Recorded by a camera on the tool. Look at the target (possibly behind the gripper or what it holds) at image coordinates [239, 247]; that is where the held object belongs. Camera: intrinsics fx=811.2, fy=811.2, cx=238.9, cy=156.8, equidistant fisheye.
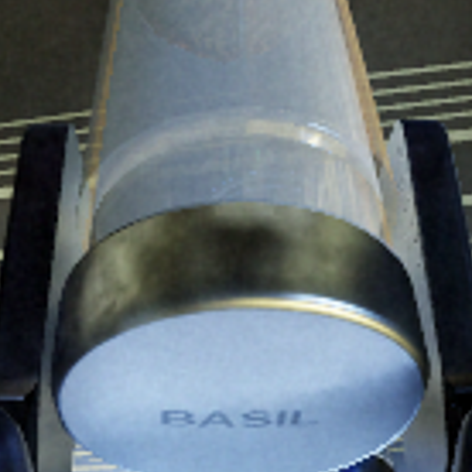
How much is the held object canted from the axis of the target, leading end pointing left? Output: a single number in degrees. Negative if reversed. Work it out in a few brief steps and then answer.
Leading end at [237, 319]
10 mm back along its center line: [240, 388]
If it were straight, that would be at [240, 387]
The difference has a component of 0.0 px left
At about 8.5 px/mm, that's 0.0 / 8.5 = 0.0 mm
Its back end leans asin(0.0 / 10) = 0° that way
=> 0
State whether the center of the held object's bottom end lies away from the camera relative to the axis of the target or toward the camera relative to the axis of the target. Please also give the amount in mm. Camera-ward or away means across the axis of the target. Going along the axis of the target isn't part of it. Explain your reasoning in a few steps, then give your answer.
Leading end at [237, 319], target at [239, 247]
Gap along the axis ≈ 10.2 mm
Pushed straight on, it lands at [234, 257]
Its miss has a component of 10.4 px away from the camera
Scale that way ≈ 4.9 px/mm
Offset = 10.4 / 4.9 = 2.1 mm
=> 2.1 mm away
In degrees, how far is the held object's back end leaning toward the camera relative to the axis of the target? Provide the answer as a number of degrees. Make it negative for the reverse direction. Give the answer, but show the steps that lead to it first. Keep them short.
Leading end at [237, 319]
10 mm back along its center line: [240, 388]
If it were straight, that would be at [240, 387]
The difference has a component of 0.3 px away from the camera
At about 4.33 px/mm, that's 0.3 / 4.33 = 0.1 mm
Its back end leans asin(0.1 / 10) = 1° that way, so its leading end points toward the camera
=> -1
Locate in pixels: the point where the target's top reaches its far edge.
[243, 338]
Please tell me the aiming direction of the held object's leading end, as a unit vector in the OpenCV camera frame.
[-0.04, -0.68, 0.73]
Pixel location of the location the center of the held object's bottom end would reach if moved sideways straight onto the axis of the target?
[242, 309]
